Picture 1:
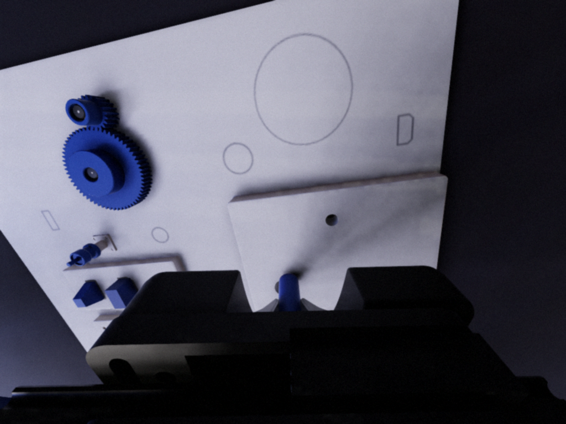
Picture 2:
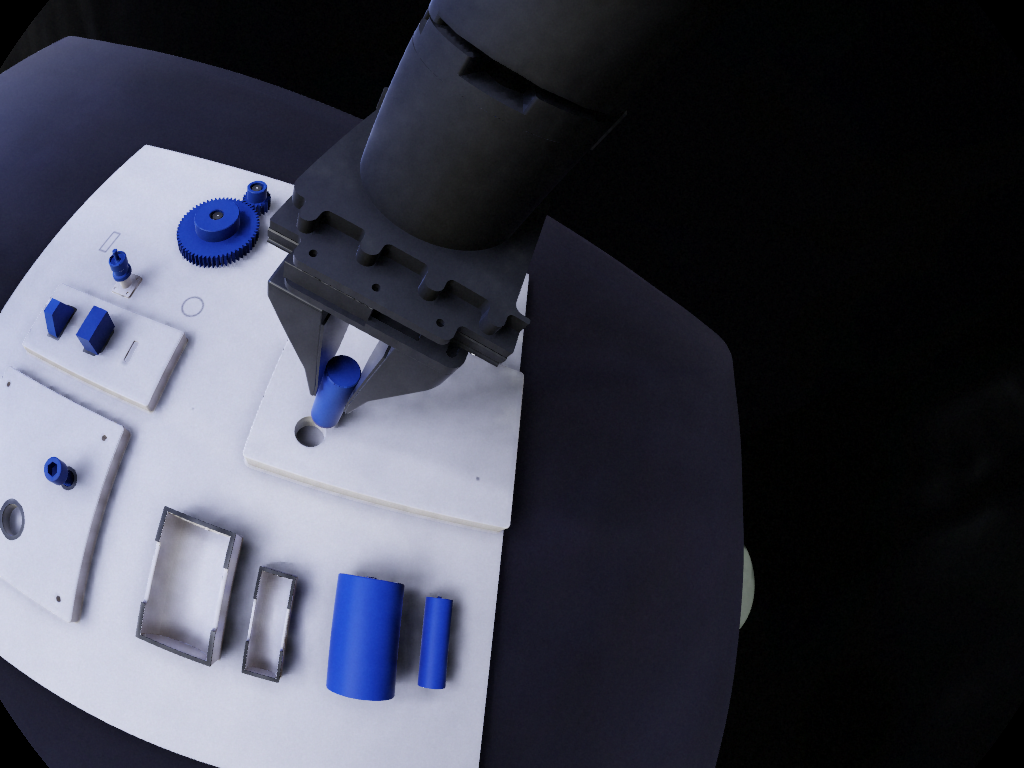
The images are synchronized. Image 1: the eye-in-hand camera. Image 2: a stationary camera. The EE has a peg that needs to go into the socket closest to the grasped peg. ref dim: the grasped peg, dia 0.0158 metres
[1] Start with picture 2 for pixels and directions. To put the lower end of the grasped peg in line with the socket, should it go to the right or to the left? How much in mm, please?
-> Left, 7.2 mm
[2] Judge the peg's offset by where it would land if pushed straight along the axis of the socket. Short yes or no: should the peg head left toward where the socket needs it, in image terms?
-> Yes
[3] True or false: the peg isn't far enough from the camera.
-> False
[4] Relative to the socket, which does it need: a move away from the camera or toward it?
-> toward
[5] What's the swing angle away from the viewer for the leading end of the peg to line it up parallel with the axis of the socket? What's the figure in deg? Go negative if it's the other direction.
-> 1
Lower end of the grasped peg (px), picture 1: (288, 281)
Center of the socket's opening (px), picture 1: (284, 288)
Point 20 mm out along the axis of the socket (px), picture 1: (282, 306)
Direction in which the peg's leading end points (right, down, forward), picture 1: [0.00, -0.33, 0.94]
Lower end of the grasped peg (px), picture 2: (325, 414)
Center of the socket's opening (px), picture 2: (310, 431)
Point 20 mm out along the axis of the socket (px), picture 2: (311, 417)
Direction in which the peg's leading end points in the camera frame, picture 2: [-0.53, 0.44, 0.72]
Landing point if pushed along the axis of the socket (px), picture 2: (324, 417)
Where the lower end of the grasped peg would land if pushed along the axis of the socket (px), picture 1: (288, 277)
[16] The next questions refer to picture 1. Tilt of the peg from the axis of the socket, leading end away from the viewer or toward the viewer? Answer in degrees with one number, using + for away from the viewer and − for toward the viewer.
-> 3
